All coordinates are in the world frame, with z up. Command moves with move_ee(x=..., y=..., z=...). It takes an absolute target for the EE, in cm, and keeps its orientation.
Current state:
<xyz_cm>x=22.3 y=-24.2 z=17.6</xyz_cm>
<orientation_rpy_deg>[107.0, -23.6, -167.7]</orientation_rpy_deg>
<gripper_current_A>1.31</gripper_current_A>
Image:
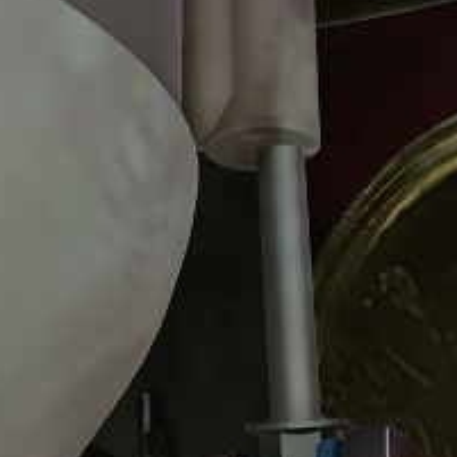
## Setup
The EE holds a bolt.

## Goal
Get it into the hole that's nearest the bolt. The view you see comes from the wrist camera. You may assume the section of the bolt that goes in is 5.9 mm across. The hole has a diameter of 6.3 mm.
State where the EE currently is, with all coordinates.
x=22.3 y=-24.2 z=17.6
